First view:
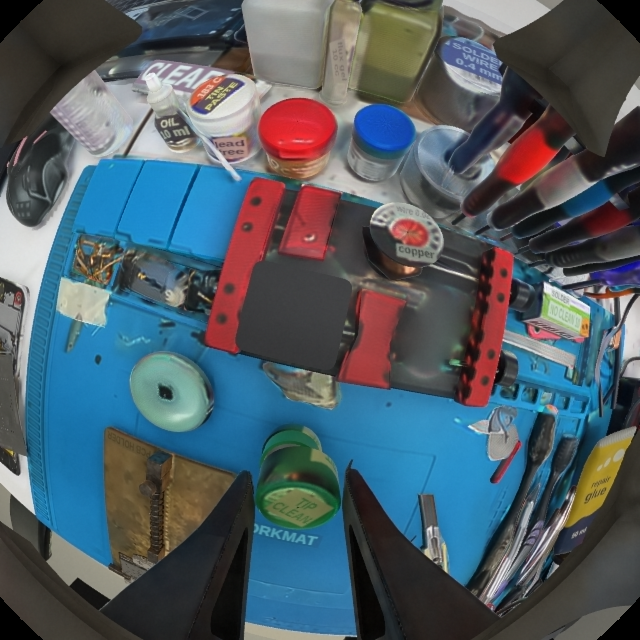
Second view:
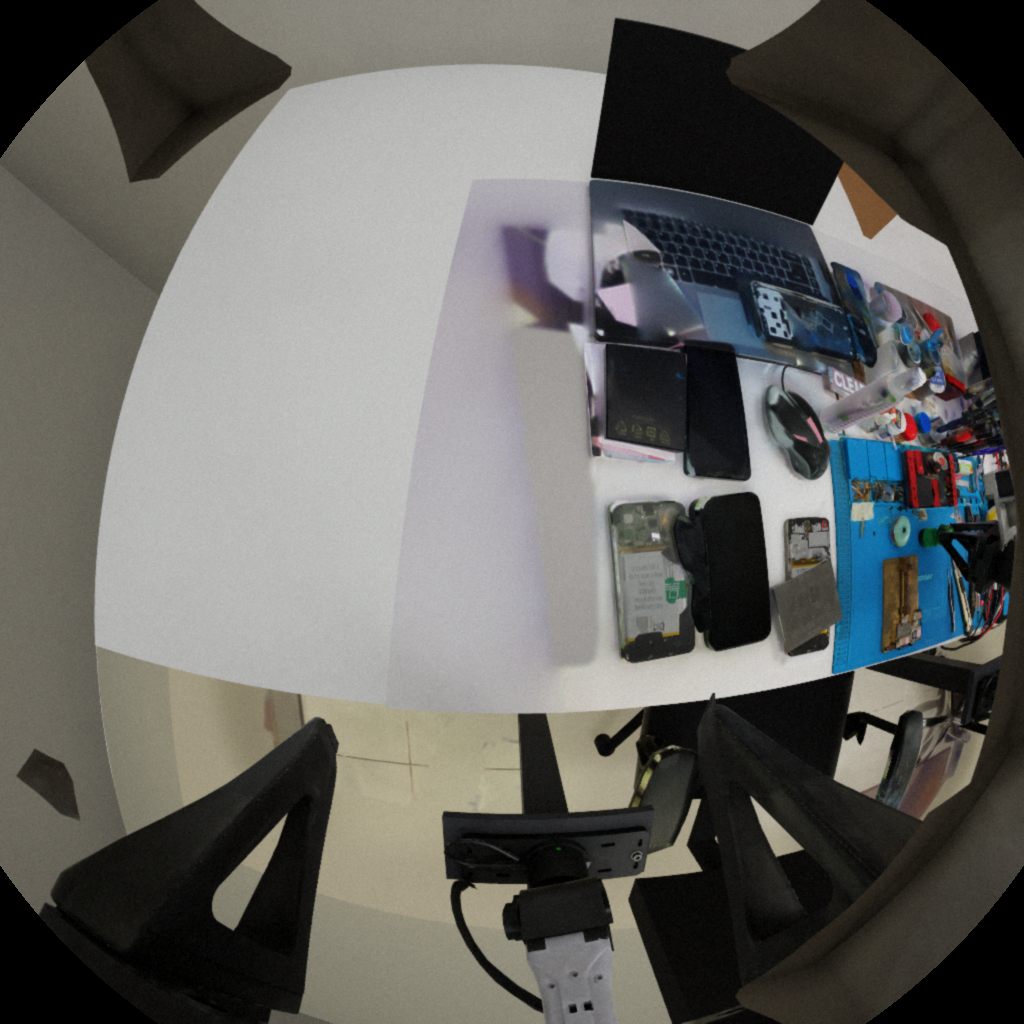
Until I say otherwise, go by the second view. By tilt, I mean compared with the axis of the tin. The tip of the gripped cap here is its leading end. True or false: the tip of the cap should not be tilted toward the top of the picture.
True
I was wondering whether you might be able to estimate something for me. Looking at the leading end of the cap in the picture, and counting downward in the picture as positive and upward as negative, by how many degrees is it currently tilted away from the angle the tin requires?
-15°
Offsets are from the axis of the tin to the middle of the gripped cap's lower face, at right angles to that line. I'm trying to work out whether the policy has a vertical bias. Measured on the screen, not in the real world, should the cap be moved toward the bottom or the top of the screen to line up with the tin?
Bottom
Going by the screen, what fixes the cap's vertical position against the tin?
Bring it lower
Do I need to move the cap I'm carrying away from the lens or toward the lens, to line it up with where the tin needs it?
I need to move it toward the lens.
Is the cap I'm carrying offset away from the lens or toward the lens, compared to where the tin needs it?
It's offset away from the lens.
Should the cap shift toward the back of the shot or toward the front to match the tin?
Toward the front
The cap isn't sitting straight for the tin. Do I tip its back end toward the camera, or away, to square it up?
Toward
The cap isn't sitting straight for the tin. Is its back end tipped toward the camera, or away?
Away
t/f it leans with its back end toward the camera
false
